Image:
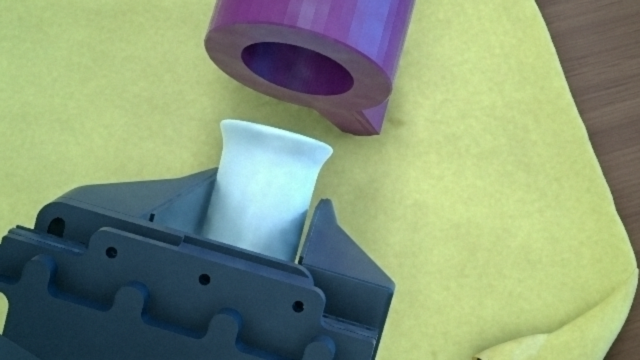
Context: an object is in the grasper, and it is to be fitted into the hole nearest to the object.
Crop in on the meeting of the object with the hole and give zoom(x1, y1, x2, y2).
zoom(120, 0, 430, 310)
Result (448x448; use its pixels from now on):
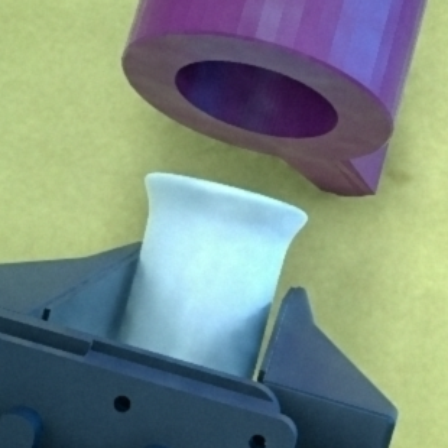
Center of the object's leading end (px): (227, 193)
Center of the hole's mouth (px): (256, 100)
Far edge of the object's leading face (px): (225, 199)
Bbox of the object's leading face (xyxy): [146, 170, 308, 214]
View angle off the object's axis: 85°
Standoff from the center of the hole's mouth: 18.5 mm
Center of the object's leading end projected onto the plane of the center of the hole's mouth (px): (254, 100)
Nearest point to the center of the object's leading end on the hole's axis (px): (229, 192)
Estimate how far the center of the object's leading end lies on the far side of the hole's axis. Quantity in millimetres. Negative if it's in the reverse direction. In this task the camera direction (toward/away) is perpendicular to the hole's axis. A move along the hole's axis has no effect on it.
+0.4
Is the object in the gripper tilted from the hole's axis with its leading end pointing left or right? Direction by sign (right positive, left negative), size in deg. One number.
-2
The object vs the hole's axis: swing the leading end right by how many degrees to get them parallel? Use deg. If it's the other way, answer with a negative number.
+2
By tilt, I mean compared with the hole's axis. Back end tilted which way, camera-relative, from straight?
Away from the camera.
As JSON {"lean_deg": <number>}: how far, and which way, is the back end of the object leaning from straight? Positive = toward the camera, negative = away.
{"lean_deg": -15}
